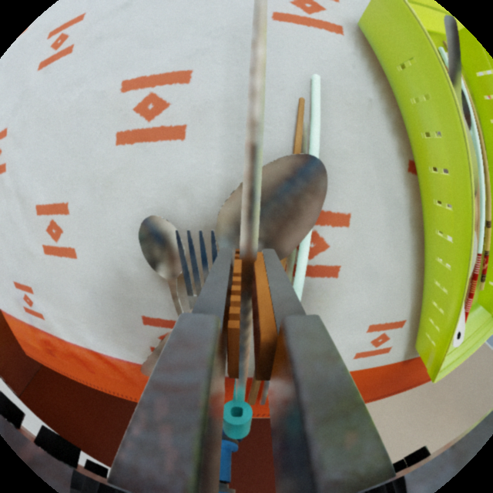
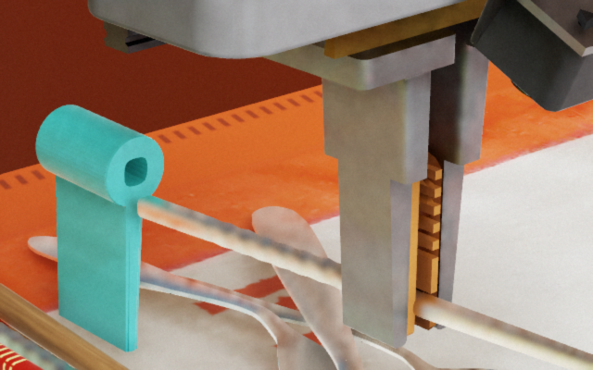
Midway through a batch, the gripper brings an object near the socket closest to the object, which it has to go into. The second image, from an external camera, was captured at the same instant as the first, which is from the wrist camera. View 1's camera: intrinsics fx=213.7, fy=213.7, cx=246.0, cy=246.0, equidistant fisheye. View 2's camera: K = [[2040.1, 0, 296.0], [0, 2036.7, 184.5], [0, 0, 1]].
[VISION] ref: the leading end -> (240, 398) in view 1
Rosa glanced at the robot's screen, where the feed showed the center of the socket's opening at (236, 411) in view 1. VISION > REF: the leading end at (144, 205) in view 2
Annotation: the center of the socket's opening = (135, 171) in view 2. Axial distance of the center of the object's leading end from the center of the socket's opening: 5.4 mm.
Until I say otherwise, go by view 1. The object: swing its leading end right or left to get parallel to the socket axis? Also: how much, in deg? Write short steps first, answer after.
Leading end at (240, 398)
50 mm back along its center line: (243, 351)
If it were straight, that would be at (242, 344)
The difference has a component of 0.9 px right
At about 2.35 px/mm, that's 0.9 / 2.35 = 0.4 mm
Its back end leans asin(0.4 / 50) = 0° that way
Final answer: 0°
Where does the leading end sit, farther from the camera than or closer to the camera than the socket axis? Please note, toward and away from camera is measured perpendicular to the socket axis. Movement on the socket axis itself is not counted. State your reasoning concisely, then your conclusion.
View 1: leading end at (240, 398), socket at (236, 411)
View 2: leading end at (144, 205), socket at (135, 171)
Let g be the gap along the axis, d the offset away from view 1's camera, and s the offset to the right in view 1
s ≈ 1.7 mm
In view 1 it looks 8.4 mm out along the axis: 0.43 g + 0.9 d - 0.01 s = 8.4
In view 2 it looks 5.3 mm out along the axis: 0.69 g + 0.39 d - 0.61 s = 5.3
Solving: g = 5.3 mm, d = 6.8 mm
Final answer: Farther
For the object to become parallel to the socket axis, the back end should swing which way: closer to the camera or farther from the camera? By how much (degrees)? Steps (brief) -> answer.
Leading end at (240, 398)
50 mm back along its center line: (243, 351)
If it were straight, that would be at (242, 344)
The difference has a component of 6.9 px closer to the camera
At about 1.67 px/mm, that's 6.9 / 1.67 = 4.1 mm
Its back end leans asin(4.1 / 50) = 5° that way, so its leading end points farther from the camera
Final answer: 5° farther
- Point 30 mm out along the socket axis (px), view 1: (237, 387)
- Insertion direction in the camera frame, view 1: [-0.04, 0.94, 0.35]
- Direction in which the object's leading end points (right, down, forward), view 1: [-0.05, 0.90, 0.42]
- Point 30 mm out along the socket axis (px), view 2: (215, 208)
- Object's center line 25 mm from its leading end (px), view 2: (209, 229)
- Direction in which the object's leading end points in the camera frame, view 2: [-0.68, -0.22, 0.70]
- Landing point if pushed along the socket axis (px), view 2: (130, 199)
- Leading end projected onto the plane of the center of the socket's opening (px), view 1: (240, 402)
